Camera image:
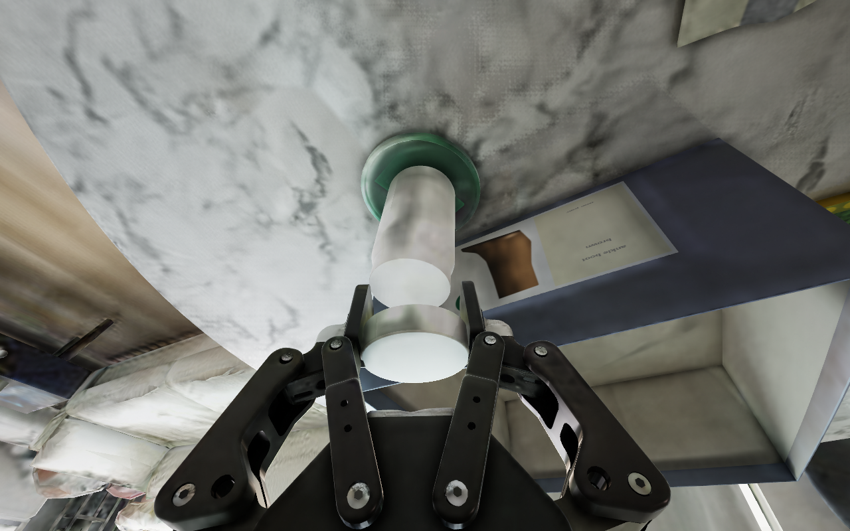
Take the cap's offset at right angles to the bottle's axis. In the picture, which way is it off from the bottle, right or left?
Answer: right

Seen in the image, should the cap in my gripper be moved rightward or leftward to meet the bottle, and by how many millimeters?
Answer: Leftward, 6 mm

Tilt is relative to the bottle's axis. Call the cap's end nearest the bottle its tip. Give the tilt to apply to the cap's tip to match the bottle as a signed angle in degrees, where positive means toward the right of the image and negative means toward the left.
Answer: +6°

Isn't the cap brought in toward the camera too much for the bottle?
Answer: No

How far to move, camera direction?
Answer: 1 mm toward the camera.

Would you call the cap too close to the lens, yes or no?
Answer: No

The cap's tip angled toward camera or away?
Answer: toward

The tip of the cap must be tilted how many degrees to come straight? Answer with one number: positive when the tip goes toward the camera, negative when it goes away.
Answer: -2°

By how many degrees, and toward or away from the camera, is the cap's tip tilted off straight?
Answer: 2 degrees, toward the camera.
